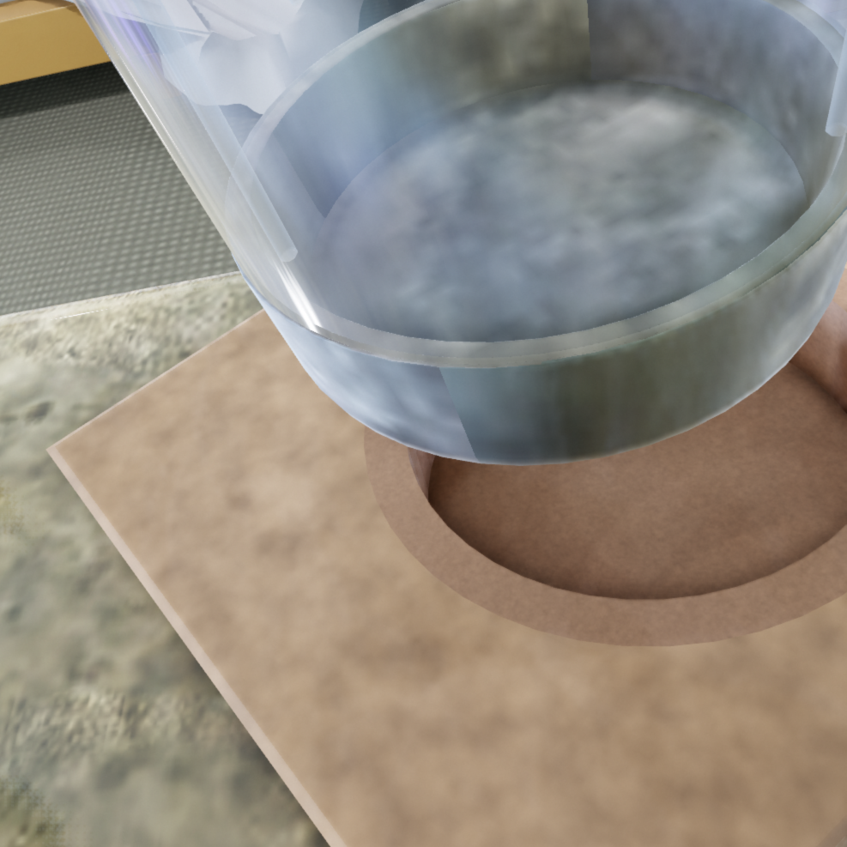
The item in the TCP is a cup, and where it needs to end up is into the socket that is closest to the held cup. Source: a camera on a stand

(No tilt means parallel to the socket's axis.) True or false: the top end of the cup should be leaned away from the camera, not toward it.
True
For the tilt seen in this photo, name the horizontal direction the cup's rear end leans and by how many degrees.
Left, 2°
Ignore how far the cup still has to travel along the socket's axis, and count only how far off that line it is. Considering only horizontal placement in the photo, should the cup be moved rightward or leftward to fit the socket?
It should be moved rightward.
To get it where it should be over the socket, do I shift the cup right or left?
right
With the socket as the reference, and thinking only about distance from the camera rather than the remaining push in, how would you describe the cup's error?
Closer to the camera than the target
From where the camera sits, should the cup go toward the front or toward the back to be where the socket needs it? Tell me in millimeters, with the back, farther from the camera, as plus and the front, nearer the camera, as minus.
+12.7 mm
